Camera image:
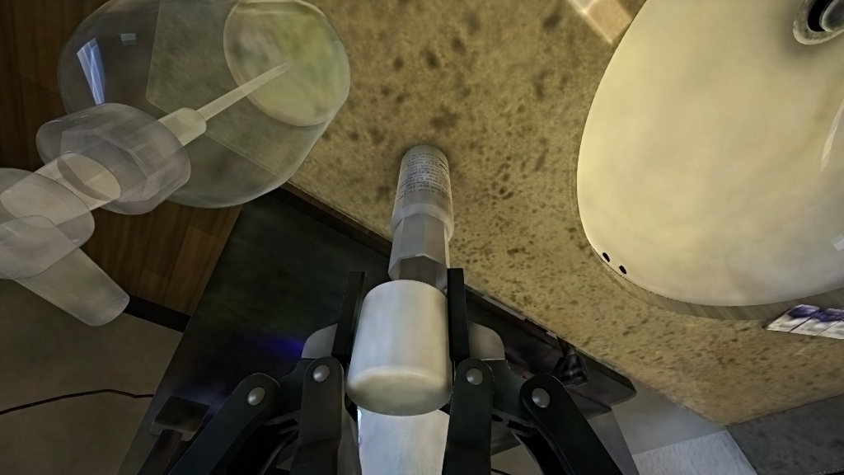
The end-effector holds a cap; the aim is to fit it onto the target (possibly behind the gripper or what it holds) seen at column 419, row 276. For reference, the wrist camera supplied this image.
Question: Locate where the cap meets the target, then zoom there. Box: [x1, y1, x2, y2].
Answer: [280, 190, 510, 420]
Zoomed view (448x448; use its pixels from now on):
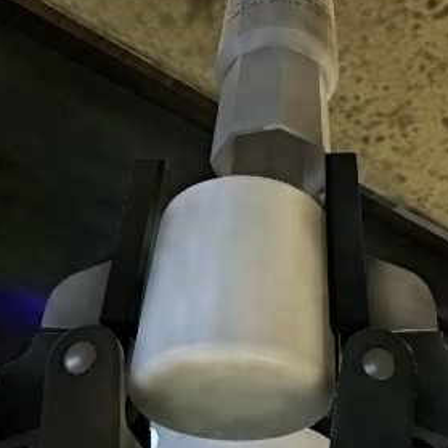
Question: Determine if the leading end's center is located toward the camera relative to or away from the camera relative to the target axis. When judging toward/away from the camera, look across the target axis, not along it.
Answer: toward
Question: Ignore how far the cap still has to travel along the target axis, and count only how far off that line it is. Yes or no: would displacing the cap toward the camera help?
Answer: No
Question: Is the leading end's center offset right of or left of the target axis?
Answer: left
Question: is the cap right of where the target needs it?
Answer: no
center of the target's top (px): (271, 168)
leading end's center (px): (246, 226)
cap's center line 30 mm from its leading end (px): (237, 366)
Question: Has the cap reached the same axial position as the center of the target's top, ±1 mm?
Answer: no
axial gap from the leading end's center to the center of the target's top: 22.2 mm
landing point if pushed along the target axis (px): (252, 152)
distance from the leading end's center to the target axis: 7.1 mm
